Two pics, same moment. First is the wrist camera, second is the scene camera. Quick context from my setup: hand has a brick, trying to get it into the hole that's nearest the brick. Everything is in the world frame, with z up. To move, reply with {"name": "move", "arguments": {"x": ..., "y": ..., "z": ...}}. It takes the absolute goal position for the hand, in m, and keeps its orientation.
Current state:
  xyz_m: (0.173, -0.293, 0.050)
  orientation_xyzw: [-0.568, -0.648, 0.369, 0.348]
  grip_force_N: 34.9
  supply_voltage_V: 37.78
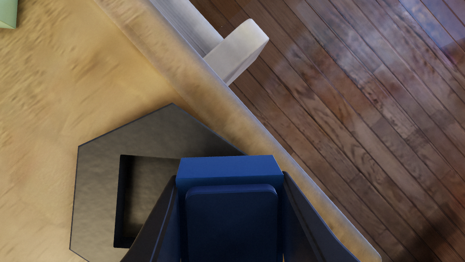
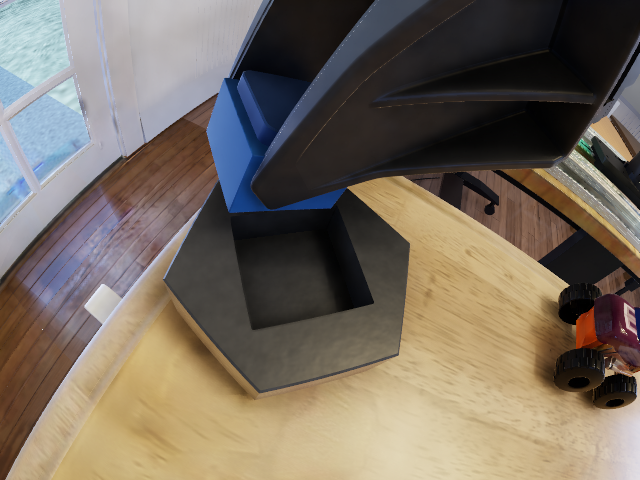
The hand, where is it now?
(0.173, -0.293, 0.050)
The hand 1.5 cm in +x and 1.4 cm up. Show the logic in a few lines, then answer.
Now at (0.173, -0.293, 0.050)
Move by (0.015, 0.000, 0.014)
x: 0.173 + 0.015 = 0.188
y: -0.293 + 0.000 = -0.293
z: 0.050 + 0.014 = 0.064
Answer: {"name": "move", "arguments": {"x": 0.188, "y": -0.293, "z": 0.064}}
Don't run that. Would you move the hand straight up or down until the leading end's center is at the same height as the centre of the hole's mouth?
{"name": "move", "arguments": {"x": 0.173, "y": -0.293, "z": 0.036}}
